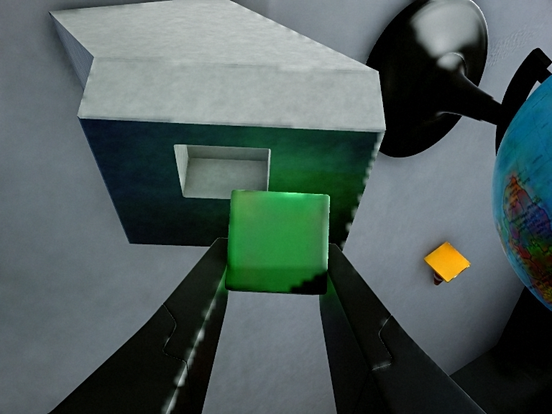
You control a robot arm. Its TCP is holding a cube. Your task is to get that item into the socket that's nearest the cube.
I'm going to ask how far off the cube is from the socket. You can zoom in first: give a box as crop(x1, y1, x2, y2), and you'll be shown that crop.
crop(110, 40, 420, 350)
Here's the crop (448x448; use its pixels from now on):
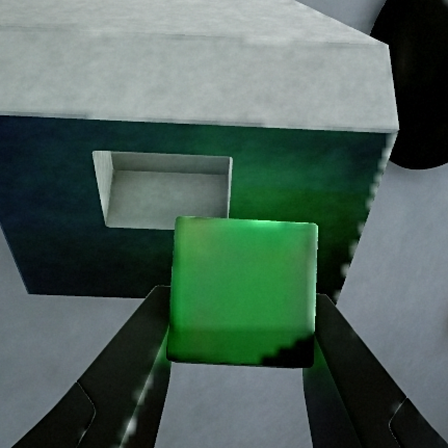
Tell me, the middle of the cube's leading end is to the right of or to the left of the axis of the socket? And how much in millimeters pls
17.0 mm right
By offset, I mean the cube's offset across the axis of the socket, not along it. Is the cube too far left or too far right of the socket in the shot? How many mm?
Right, 17.0 mm
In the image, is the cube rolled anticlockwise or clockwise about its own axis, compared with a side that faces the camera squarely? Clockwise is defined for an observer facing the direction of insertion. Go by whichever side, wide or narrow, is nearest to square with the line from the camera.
Clockwise
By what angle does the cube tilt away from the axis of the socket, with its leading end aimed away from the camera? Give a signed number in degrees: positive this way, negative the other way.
-22
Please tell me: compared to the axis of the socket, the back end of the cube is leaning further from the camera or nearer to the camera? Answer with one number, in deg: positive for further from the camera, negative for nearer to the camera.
22
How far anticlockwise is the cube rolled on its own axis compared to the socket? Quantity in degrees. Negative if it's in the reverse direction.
0
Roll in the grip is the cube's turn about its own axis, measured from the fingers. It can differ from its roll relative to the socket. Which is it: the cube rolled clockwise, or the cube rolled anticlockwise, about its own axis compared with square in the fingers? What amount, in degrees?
0 degrees
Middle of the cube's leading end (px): (244, 232)
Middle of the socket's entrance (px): (164, 194)
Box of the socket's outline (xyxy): [91, 150, 233, 232]
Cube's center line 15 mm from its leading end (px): (240, 304)
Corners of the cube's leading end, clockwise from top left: (175, 214), (318, 222), (301, 247), (181, 240)
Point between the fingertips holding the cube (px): (250, 300)
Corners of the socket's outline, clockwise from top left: (91, 150), (233, 156), (227, 232), (105, 227)
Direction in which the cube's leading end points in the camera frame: [0.05, -0.98, 0.18]
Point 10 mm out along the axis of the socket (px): (161, 233)
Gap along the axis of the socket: 9.2 mm
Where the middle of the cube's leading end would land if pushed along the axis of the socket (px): (244, 196)
